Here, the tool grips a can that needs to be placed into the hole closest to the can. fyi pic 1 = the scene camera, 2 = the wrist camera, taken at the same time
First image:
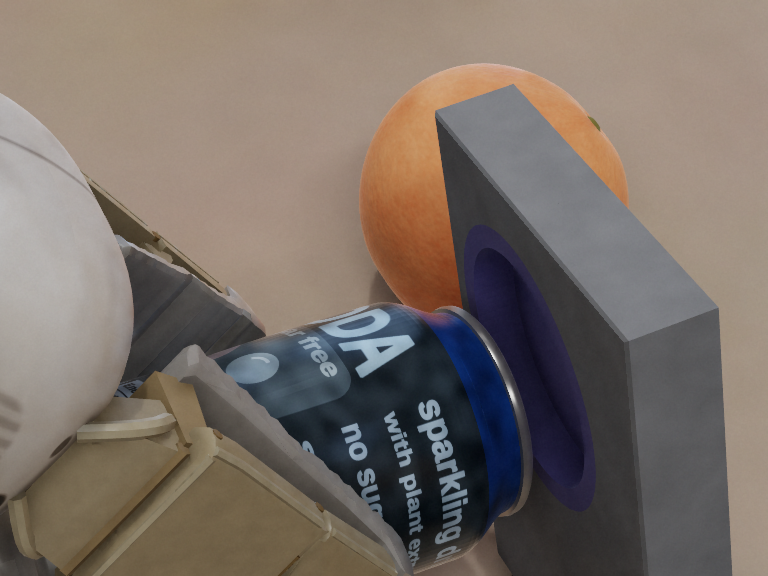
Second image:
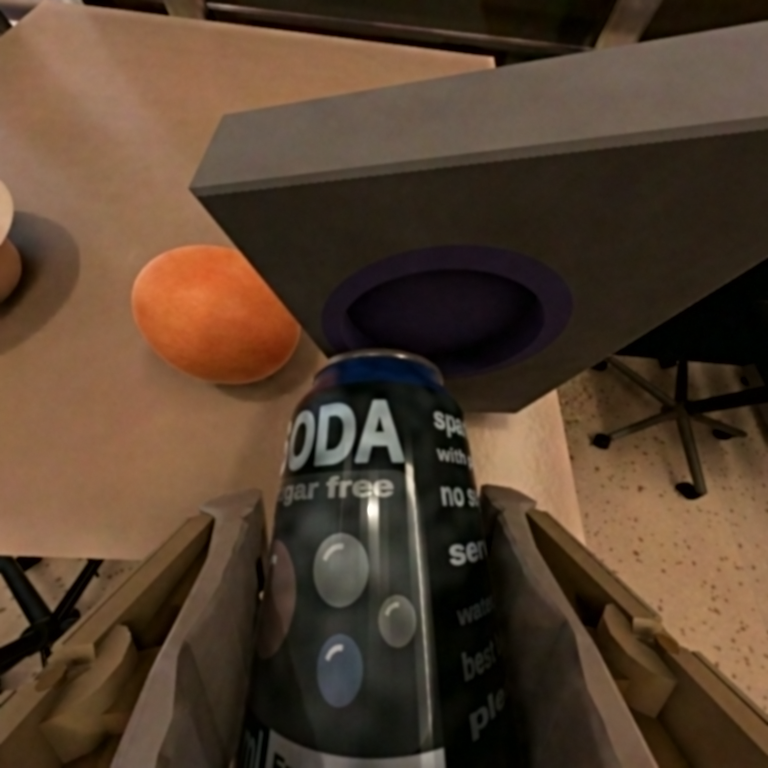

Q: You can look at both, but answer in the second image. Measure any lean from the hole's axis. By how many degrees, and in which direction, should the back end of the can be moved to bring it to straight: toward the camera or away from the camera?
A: 8°, away from the camera
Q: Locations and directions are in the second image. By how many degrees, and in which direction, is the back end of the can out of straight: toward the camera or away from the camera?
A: 8°, toward the camera
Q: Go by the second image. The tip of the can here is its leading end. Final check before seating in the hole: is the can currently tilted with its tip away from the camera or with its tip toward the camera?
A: It is tilted with its tip 8° away from the camera.
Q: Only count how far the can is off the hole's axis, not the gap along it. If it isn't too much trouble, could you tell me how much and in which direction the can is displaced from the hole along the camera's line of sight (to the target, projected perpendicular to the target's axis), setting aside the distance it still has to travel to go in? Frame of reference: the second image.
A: 29 mm away from the camera
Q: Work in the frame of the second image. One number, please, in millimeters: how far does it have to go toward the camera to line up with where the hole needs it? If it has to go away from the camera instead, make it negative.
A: +29 mm
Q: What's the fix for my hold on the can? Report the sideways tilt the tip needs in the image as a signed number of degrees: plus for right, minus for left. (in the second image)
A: 5°
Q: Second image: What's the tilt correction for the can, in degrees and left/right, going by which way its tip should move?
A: 5° right
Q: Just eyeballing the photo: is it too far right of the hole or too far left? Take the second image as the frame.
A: It's too far left.
